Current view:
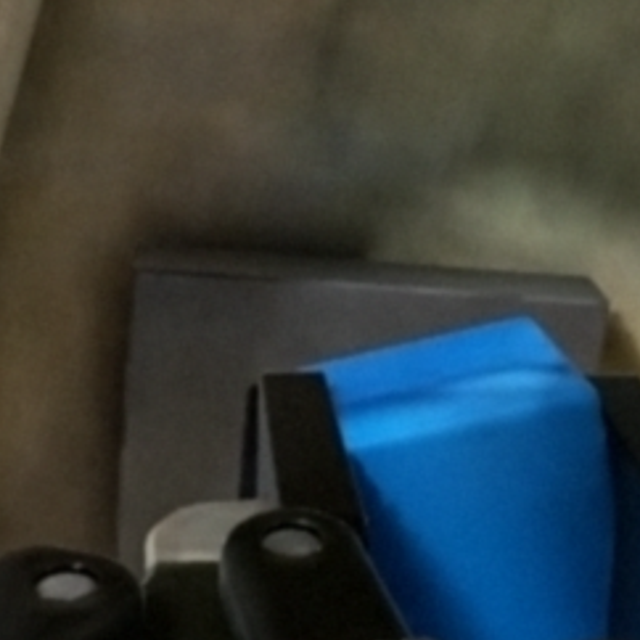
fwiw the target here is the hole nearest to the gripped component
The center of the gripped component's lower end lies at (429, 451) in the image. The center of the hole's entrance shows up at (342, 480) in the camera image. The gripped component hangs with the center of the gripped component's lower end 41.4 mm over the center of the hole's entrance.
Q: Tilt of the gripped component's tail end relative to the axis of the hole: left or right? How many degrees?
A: right, 2°

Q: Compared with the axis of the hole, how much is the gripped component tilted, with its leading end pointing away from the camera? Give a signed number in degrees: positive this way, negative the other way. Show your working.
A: If it were straight, the gripped component would be seen about 23° from end-on
It's seen about 22° from end-on
Its tail end leans 23 - 22 = 1° towards the camera, so its leading end points away from the camera
Answer: +1

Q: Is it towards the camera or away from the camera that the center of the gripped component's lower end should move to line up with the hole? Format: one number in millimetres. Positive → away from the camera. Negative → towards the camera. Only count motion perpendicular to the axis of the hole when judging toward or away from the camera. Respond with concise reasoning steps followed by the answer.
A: Leading end at (429, 451), hole at (342, 480)
Gap along the axis ≈ 41.4 mm
Pushed straight in, it lands at (391, 342)
Its miss has a component of 121.9 px towards the camera
Scale that way ≈ 6.43 px/mm
Offset = 121.9 / 6.43 = 19.0 mm
Answer: +19.0

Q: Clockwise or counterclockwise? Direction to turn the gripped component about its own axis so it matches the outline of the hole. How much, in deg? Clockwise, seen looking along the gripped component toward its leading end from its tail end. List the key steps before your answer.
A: Across its leading end, its midline runs from (308, 479) to (552, 423)
Matched to the hole, that would run from (305, 443) to (553, 458)
So it's rolled about 17° counterclockwise
Answer: clockwise, 17°

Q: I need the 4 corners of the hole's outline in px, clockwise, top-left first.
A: (248, 382), (455, 397), (432, 575), (232, 561)

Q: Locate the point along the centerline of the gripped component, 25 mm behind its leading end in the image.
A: (469, 533)

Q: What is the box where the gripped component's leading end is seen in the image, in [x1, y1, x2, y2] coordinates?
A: [282, 312, 572, 584]

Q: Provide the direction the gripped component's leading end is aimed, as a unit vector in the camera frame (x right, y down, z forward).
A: [-0.03, -0.24, 0.97]

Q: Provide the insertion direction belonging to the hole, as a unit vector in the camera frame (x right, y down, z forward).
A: [0.00, -0.29, 0.96]

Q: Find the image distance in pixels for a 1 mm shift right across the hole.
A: 6.8

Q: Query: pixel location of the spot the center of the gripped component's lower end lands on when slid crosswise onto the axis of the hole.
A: (369, 615)

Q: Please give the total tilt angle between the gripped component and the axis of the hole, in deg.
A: 3°
